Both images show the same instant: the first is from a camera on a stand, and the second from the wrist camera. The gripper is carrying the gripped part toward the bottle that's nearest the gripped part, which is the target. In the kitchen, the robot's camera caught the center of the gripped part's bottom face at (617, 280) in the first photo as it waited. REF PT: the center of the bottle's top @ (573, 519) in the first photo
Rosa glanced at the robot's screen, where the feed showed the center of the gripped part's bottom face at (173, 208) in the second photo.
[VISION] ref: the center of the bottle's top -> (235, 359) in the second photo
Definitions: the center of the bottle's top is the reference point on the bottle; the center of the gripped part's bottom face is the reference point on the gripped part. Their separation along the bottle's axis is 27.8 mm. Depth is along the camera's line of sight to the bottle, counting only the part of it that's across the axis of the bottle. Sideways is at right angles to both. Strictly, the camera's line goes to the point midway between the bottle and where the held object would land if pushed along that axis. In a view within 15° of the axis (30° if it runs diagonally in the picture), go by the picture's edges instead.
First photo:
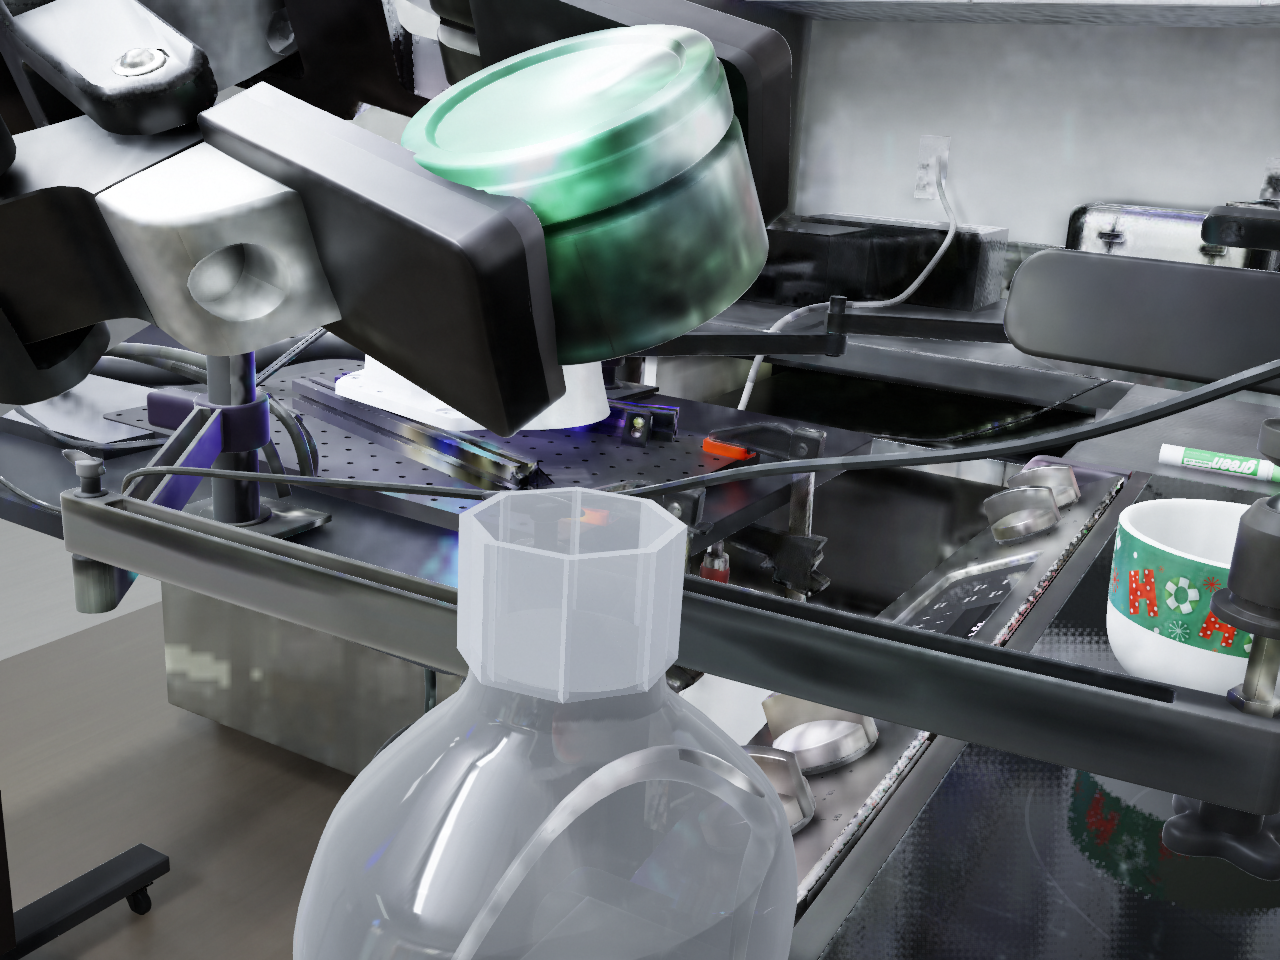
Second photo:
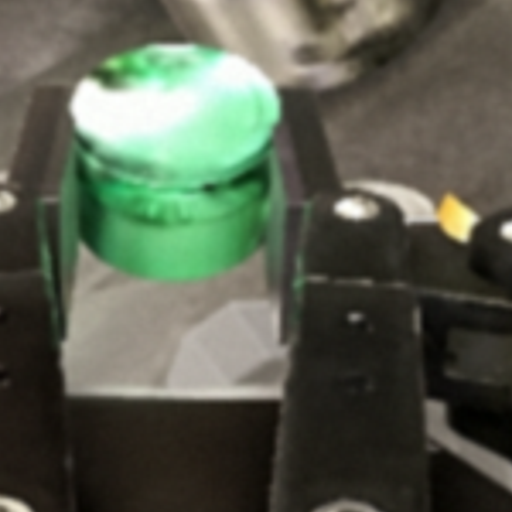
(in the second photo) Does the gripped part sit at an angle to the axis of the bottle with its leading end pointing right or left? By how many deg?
Left, 25 deg
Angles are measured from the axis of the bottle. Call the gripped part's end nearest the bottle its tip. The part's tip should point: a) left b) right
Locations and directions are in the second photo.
b
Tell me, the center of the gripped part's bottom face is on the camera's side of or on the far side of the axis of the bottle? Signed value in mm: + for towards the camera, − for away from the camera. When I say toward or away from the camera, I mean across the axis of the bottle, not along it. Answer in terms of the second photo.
-6
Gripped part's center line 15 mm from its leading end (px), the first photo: (571, 139)
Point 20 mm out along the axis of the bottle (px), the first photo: (580, 342)
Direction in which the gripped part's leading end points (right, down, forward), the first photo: [0.27, 0.77, 0.58]
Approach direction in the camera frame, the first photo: [-0.05, 0.96, 0.29]
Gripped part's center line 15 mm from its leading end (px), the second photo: (173, 132)
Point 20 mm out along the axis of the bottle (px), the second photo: (179, 286)
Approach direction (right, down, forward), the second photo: [0.47, 0.72, 0.51]
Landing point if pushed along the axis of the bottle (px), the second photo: (250, 315)
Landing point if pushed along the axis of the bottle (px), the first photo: (604, 545)
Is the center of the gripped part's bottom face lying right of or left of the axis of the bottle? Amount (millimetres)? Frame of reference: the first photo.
Right, 3 mm
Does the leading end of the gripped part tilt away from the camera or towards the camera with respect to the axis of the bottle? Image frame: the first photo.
Away
